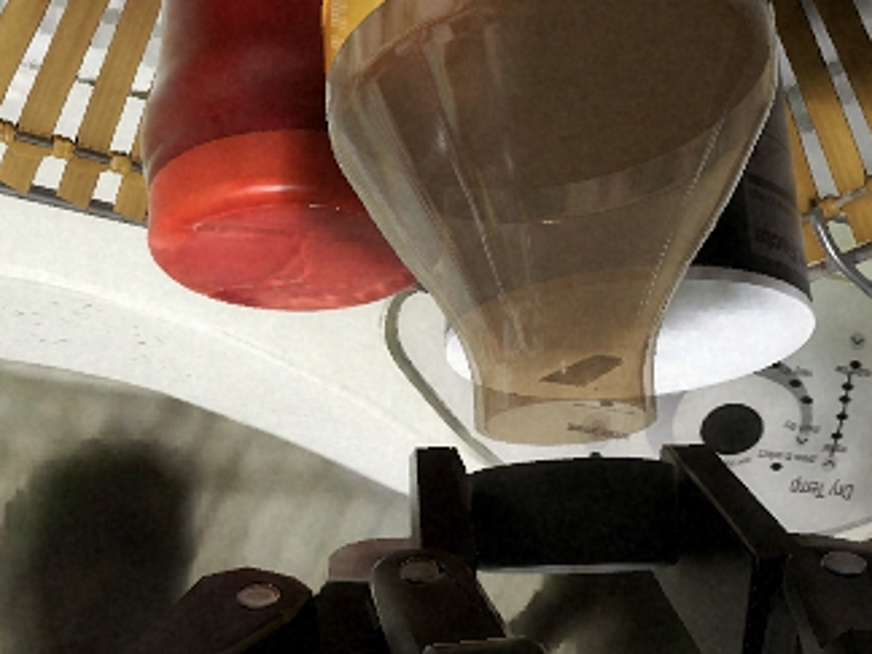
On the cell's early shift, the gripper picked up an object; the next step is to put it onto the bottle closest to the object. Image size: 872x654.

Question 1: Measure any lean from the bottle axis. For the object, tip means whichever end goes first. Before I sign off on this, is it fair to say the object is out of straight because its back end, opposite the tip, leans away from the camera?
Yes

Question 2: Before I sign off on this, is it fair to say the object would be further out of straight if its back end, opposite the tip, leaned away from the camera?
Yes

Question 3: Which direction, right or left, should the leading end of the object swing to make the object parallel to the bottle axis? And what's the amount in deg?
1 degree right

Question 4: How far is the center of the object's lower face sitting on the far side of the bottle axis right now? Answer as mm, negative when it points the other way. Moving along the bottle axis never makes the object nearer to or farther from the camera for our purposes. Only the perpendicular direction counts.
-0.6
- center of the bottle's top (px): (565, 424)
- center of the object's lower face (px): (566, 472)
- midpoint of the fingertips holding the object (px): (554, 496)
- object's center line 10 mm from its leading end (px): (571, 541)
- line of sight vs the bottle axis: 75 degrees
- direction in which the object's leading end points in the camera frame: [-0.02, -0.98, 0.18]
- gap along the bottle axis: 7.4 mm
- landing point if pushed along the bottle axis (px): (564, 423)
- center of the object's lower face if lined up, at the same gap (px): (567, 473)
